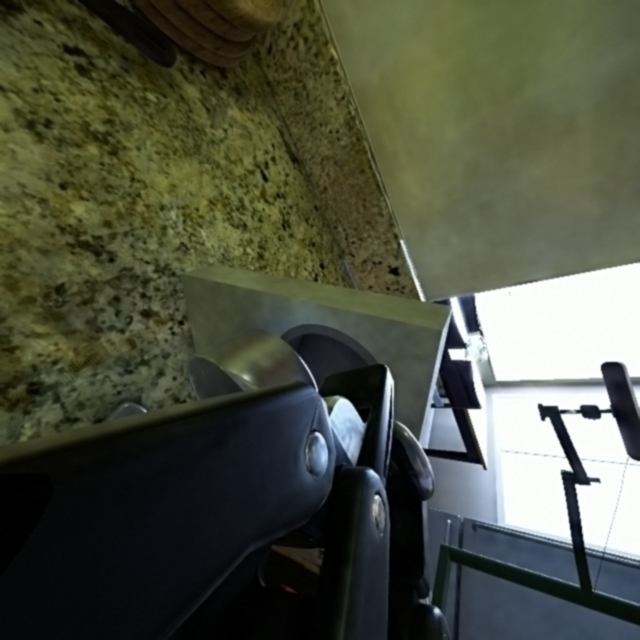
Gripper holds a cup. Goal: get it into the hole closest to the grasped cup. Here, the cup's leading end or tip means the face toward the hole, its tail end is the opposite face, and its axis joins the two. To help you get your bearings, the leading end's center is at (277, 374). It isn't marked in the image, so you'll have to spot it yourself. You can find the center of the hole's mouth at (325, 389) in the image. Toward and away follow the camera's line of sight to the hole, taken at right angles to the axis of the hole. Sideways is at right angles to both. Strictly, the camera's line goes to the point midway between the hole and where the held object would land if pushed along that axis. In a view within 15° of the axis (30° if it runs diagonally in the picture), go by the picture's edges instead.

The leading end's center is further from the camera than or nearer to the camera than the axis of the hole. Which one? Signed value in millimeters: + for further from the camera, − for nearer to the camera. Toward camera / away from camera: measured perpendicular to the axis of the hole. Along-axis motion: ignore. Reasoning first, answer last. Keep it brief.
Leading end at (277, 374), hole at (325, 389)
Gap along the axis ≈ 9.4 mm
Pushed straight in, it lands at (287, 367)
Its miss has a component of 14.3 px further from the camera
Scale that way ≈ 1.12 px/mm
Offset = 14.3 / 1.12 = 12.8 mm
Answer: 12.8
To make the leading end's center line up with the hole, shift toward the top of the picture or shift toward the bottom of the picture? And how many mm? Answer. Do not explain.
down, 25.2 mm
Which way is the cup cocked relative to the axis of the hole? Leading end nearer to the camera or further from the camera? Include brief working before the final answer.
If it were straight, the cup would be seen about 52° from end-on
It's seen about 62° from end-on
Its tail end leans 62 - 52 = 10° further from the camera, so its leading end points nearer to the camera
Answer: nearer
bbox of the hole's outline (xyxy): [277, 333, 383, 440]
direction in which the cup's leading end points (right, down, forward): [0.59, -0.45, 0.67]
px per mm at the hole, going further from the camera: 1.2
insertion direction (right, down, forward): [0.52, -0.34, 0.78]
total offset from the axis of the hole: 28.3 mm
